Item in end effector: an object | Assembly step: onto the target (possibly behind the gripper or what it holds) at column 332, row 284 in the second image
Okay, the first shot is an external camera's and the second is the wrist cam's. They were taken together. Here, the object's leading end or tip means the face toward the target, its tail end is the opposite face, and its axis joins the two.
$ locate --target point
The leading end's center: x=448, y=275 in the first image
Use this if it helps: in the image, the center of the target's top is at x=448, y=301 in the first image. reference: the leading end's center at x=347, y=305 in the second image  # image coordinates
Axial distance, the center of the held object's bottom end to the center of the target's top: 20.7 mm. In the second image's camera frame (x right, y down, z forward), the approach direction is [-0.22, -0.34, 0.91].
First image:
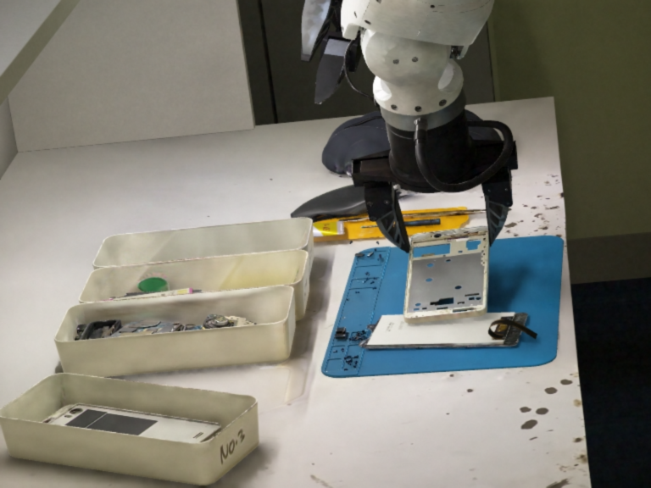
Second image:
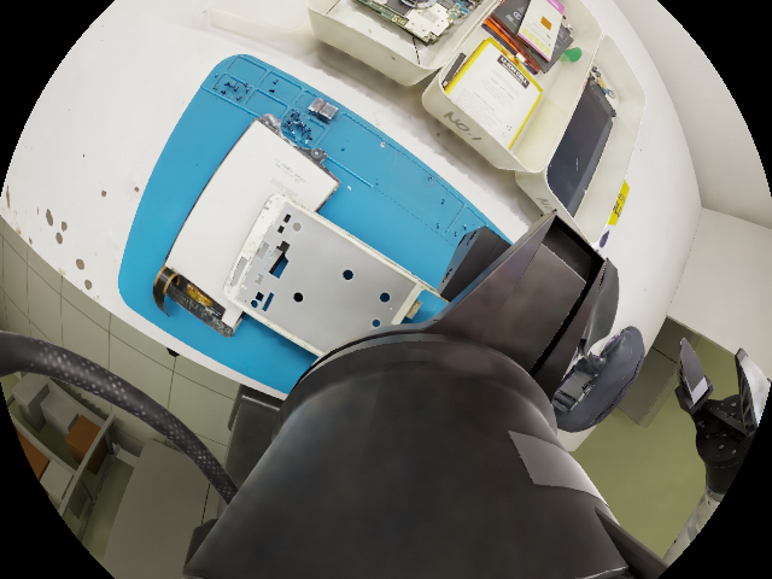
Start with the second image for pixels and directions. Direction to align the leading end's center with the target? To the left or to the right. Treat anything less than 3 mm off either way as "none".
left
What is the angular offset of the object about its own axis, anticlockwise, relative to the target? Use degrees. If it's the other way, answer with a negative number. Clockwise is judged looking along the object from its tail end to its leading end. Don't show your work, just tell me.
1
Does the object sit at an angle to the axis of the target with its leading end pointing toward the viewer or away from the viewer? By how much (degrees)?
away, 8°
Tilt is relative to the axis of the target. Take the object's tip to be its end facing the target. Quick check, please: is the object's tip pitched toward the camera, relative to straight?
No
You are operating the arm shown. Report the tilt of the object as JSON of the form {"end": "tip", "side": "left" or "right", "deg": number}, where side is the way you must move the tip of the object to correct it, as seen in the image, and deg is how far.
{"end": "tip", "side": "left", "deg": 6}
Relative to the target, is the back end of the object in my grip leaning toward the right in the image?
No
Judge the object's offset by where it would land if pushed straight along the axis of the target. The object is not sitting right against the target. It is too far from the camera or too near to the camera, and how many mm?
Too far from the camera, by 7.7 mm.
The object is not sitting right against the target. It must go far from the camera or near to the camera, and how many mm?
Near to the camera, by 7.7 mm.
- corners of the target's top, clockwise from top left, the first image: x=357, y=248, x=564, y=233, x=556, y=363, x=317, y=378
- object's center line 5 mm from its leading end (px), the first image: x=447, y=271
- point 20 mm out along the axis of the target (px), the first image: x=446, y=280
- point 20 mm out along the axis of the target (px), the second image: x=333, y=295
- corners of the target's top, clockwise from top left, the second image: x=230, y=45, x=543, y=275, x=414, y=436, x=113, y=297
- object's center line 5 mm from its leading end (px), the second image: x=347, y=307
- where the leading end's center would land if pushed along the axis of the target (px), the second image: x=344, y=293
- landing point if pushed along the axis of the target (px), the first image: x=450, y=296
